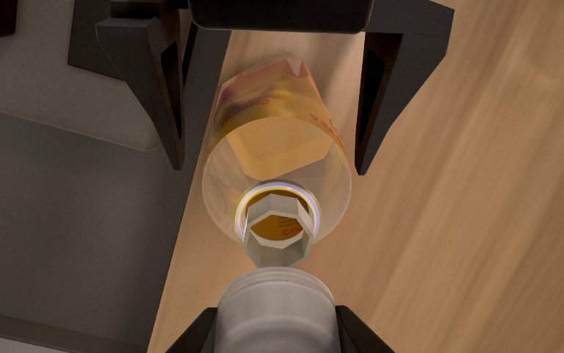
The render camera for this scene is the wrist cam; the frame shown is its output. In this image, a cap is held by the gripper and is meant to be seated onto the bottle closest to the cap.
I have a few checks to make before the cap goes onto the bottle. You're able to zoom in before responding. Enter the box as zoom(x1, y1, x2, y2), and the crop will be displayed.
zoom(110, 93, 370, 353)
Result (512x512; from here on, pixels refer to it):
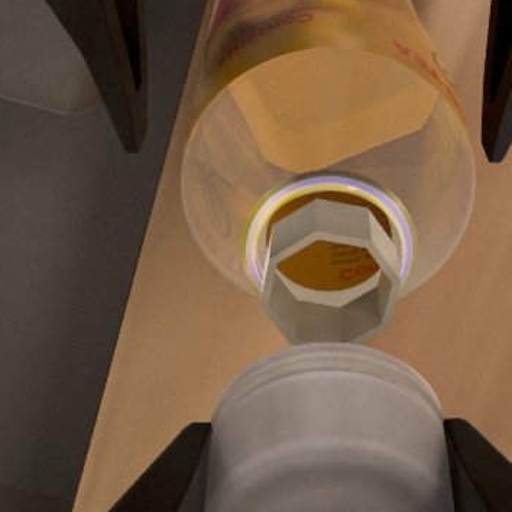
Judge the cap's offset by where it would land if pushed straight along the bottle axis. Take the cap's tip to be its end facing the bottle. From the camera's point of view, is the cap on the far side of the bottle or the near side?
The near side
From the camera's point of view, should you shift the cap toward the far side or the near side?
The far side
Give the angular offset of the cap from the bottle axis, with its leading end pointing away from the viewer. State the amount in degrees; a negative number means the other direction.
-5
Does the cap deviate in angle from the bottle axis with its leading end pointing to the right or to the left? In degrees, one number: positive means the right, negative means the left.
-1
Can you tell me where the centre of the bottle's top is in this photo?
[330, 294]
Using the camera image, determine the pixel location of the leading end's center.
[327, 433]
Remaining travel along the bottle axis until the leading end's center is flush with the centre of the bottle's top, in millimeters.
37 mm
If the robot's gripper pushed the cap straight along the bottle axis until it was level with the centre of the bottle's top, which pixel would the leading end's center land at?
[325, 282]
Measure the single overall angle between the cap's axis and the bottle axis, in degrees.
5°
